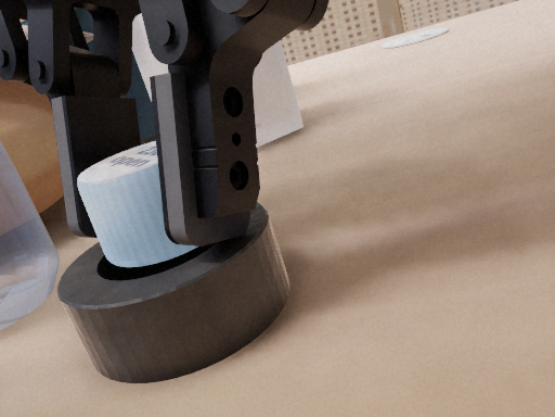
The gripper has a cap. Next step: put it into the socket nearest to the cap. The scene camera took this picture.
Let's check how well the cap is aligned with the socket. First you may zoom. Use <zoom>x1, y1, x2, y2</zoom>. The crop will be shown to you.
<zoom>50, 80, 340, 370</zoom>
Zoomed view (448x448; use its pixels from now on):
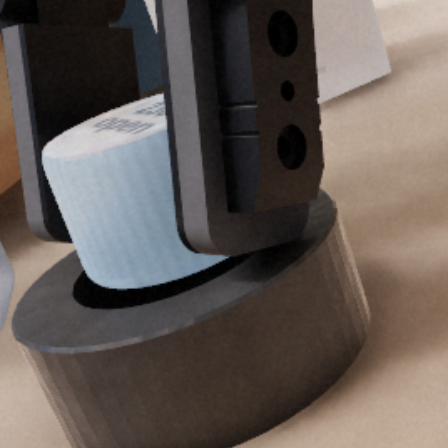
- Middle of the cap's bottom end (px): [184, 238]
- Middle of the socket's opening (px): [176, 250]
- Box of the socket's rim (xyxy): [72, 203, 277, 309]
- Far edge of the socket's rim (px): [165, 220]
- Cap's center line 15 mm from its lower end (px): [153, 158]
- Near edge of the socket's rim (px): [191, 289]
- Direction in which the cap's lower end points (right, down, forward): [0.27, 0.89, 0.36]
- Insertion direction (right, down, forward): [0.27, 0.90, 0.35]
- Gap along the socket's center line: 1.3 mm
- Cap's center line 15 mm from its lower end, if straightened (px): [153, 158]
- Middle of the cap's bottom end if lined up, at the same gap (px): [174, 244]
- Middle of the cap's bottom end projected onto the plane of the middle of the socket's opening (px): [186, 244]
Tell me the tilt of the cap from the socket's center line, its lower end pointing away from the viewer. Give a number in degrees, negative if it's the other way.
1
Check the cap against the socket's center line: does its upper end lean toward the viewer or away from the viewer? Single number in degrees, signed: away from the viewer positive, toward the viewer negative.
-1
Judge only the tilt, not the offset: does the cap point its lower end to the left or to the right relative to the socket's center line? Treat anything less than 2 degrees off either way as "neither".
neither
